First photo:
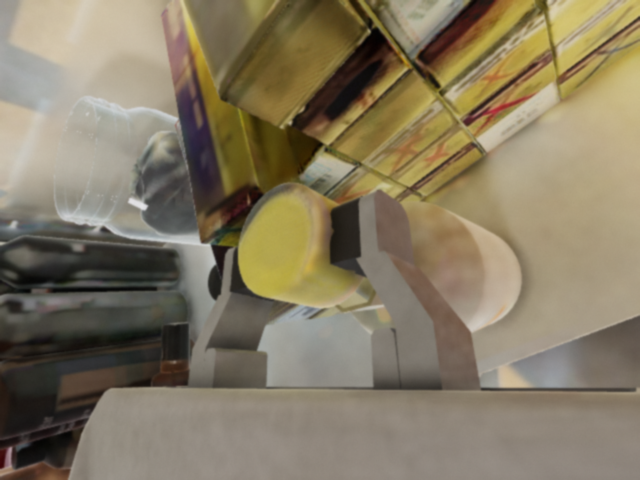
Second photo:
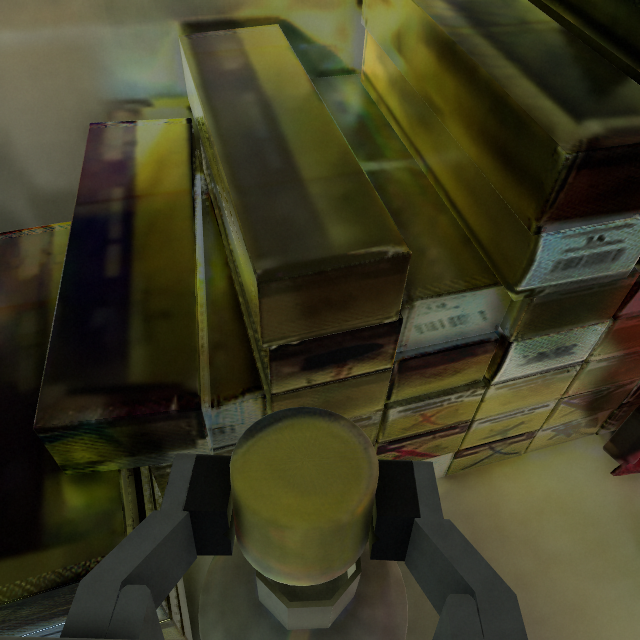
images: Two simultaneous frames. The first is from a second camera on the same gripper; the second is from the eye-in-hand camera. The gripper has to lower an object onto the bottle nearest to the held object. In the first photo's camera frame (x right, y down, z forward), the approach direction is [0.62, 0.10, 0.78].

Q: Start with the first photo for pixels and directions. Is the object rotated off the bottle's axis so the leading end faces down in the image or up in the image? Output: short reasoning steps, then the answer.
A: Leading end at (328, 257)
20 mm back along its center line: (285, 241)
If it were straight, that would be at (286, 253)
The difference has a component of 12.0 px up in the image
At about 3.47 px/mm, that's 12.0 / 3.47 = 3.5 mm
Its back end leans asin(3.5 / 20) = 10° that way, so its leading end points down in the image
Answer: Down
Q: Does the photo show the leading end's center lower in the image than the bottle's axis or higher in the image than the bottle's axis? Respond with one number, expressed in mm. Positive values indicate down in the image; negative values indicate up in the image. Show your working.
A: Leading end at (328, 257), bottle at (347, 271)
Gap along the axis ≈ 7.2 mm
Pushed straight on, it lands at (341, 258)
Its miss has a component of 12.3 px up in the image
Scale that way ≈ 2.9 px/mm
Offset = 12.3 / 2.9 = 4.2 mm
Answer: -4.2
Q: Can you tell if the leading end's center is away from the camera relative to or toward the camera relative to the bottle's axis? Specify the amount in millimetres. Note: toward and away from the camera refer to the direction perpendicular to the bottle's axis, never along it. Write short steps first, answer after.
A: The first photo: leading end at (328, 257), bottle at (347, 271)
The second photo: leading end at (302, 521), bottle at (308, 551)
Let g be the gap along the axis, d the offset away from the first photo's camera, and s the offset downward in the first photo
s ≈ -4.2 mm
In the first photo it looks 6.4 mm out along the axis: 0.56 g + 0.83 d + 0.03 s = 6.4
In the second photo it looks -2.0 mm across the axis (right is positive): -0.97 d - 0.22 s = -2.0
Solving: g = 7.2 mm, d = 3.0 mm
Answer: Away, 3.0 mm
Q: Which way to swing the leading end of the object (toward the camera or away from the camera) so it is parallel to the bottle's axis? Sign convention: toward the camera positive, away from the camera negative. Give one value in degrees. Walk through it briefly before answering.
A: Leading end at (328, 257)
20 mm back along its center line: (285, 241)
If it were straight, that would be at (286, 253)
The difference has a component of 2.8 px away from the camera
At about 2.49 px/mm, that's 2.8 / 2.49 = 1.1 mm
Its back end leans asin(1.1 / 20) = 3° that way, so its leading end points toward the camera
Answer: -3
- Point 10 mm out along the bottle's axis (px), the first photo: (329, 270)
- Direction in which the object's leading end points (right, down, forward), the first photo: [0.64, 0.27, 0.72]
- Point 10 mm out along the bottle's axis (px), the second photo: (309, 537)
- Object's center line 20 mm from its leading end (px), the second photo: (304, 472)
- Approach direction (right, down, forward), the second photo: [-0.04, 0.66, 0.75]
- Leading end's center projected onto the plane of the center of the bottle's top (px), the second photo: (302, 532)
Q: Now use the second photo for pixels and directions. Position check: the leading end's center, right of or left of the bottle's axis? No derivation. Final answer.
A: Left
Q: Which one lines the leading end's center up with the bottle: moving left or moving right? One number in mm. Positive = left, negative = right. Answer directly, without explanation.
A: -1.9
